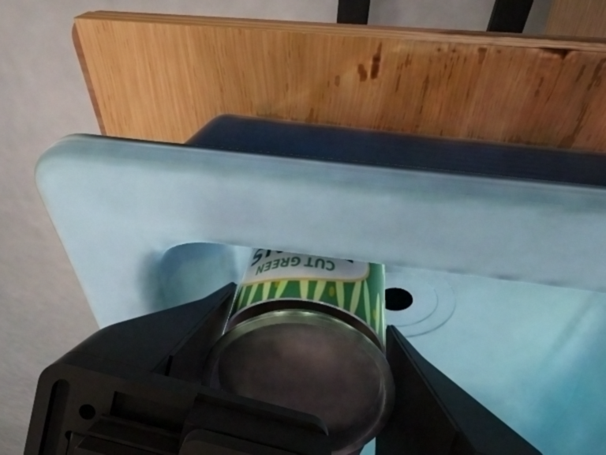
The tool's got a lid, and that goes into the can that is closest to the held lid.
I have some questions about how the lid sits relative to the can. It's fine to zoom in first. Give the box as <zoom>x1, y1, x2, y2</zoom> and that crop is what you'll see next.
<zoom>140, 155, 440, 455</zoom>
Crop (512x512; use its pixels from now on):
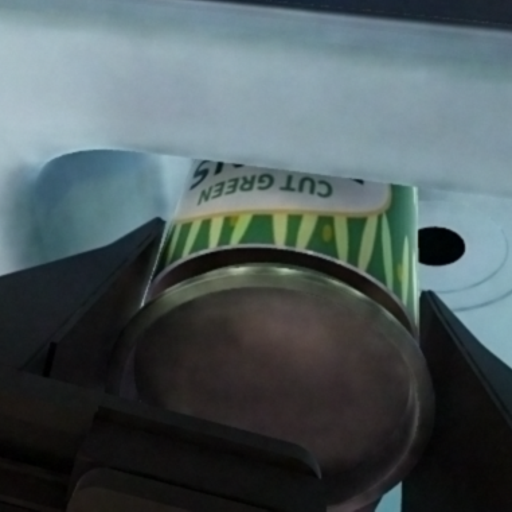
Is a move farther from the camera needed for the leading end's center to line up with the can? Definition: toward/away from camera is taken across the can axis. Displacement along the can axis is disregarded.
yes
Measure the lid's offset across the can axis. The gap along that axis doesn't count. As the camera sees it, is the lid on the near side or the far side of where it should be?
the near side
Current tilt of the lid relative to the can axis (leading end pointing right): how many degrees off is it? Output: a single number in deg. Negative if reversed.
-2
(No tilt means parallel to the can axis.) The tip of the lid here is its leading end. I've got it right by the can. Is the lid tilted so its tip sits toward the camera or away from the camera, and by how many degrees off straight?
Tip away from the camera, 16°
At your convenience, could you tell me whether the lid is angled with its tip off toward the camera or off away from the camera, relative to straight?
Away
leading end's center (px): [271, 375]
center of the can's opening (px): [278, 336]
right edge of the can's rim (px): [411, 360]
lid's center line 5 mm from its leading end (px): [269, 393]
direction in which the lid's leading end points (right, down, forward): [0.07, -0.40, 0.91]
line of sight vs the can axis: 57 degrees
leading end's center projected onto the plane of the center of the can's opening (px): [278, 333]
